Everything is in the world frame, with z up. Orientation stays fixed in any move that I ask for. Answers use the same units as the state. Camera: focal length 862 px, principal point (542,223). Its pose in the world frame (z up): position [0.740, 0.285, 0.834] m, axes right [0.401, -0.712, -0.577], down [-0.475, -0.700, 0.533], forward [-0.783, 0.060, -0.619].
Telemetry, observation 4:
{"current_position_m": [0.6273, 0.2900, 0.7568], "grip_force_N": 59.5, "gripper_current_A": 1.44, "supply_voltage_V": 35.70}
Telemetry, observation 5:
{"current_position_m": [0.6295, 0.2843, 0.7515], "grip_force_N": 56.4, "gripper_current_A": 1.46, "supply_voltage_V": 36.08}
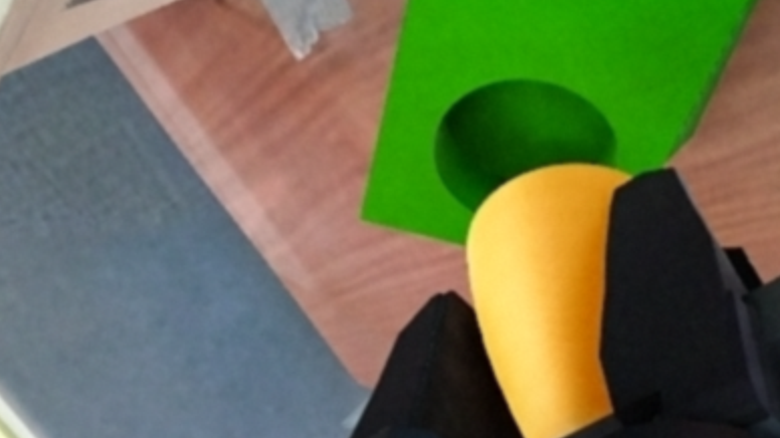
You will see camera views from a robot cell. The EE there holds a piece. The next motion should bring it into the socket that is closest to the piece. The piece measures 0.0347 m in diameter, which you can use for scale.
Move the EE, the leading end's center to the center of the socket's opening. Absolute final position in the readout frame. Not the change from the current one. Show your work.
Now at [0.6295, 0.2843, 0.7515]
Move by [-0.0141, 0.0181, -0.0184]
x: 0.6295 - 0.0141 = 0.6154
y: 0.2843 + 0.0181 = 0.3024
z: 0.7515 - 0.0184 = 0.7331
=> [0.6154, 0.3024, 0.7331]
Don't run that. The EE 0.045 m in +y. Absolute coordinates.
[0.6295, 0.3293, 0.7515]
